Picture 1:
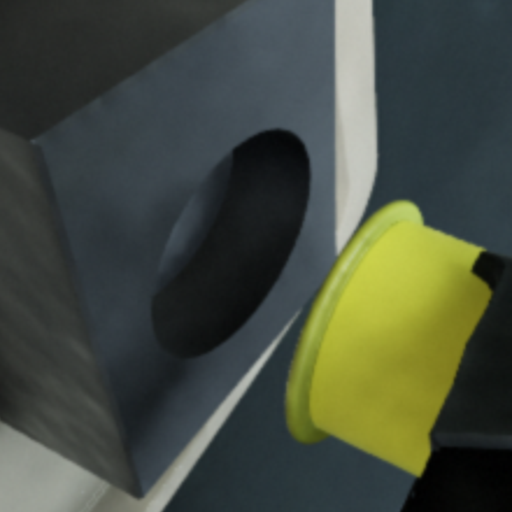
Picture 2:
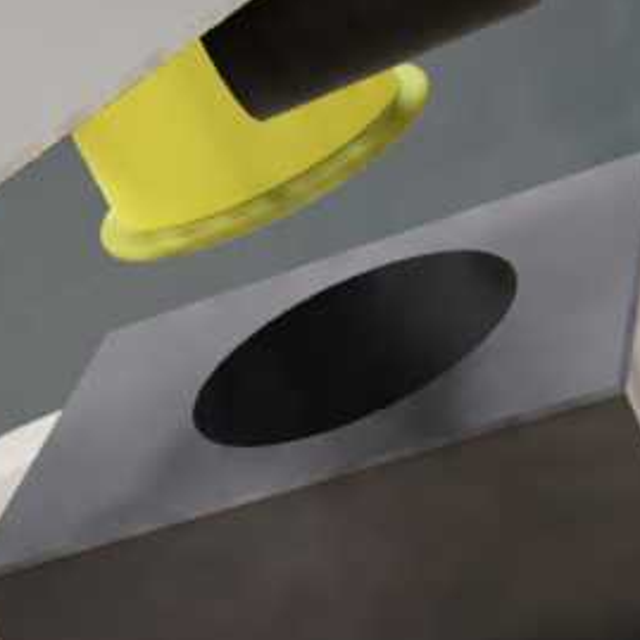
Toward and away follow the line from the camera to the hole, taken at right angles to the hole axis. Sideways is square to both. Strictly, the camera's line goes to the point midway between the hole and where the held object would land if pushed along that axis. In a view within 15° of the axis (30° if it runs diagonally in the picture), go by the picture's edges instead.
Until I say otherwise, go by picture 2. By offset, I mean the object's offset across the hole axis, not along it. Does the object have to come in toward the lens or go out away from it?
out
